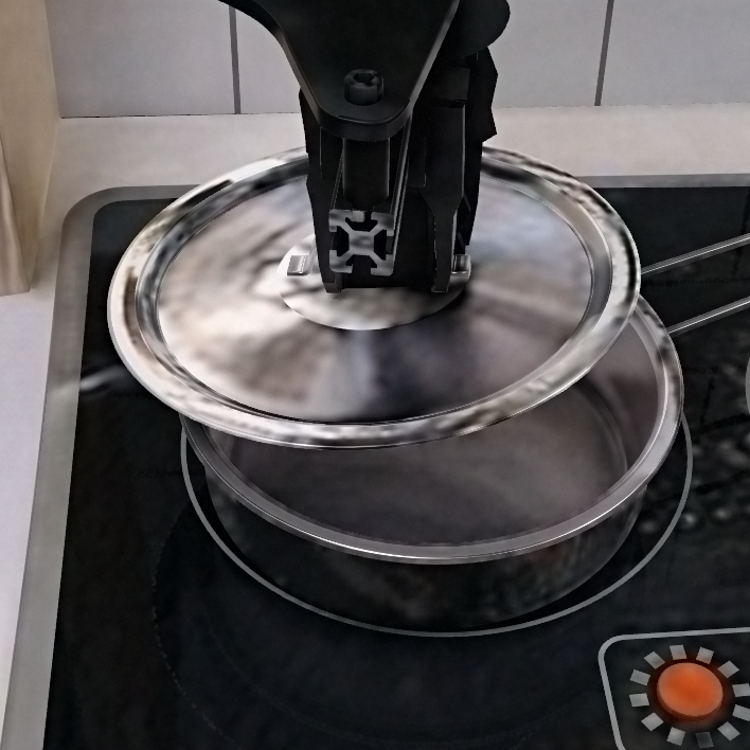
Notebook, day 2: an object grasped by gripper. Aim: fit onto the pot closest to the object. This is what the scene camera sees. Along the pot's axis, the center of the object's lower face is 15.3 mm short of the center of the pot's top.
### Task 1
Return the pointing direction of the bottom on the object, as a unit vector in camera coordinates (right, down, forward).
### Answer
[0.05, 0.76, 0.65]

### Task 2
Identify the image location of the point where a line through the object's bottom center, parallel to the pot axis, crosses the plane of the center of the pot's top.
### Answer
[374, 344]

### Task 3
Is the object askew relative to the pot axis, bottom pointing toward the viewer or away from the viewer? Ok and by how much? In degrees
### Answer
toward, 4 deg

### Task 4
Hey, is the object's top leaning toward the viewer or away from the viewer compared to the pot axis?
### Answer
away

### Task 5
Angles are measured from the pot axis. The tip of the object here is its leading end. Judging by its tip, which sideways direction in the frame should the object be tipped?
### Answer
Left

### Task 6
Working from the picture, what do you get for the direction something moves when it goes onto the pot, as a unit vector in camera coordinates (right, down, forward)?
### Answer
[-0.04, 0.72, 0.70]

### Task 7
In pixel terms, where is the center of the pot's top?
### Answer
[430, 364]

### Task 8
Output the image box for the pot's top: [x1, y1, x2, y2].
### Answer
[172, 210, 685, 558]

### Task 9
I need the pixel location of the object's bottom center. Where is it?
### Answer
[374, 284]

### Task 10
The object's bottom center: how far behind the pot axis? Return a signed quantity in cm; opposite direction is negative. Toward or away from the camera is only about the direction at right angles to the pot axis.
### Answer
0.53
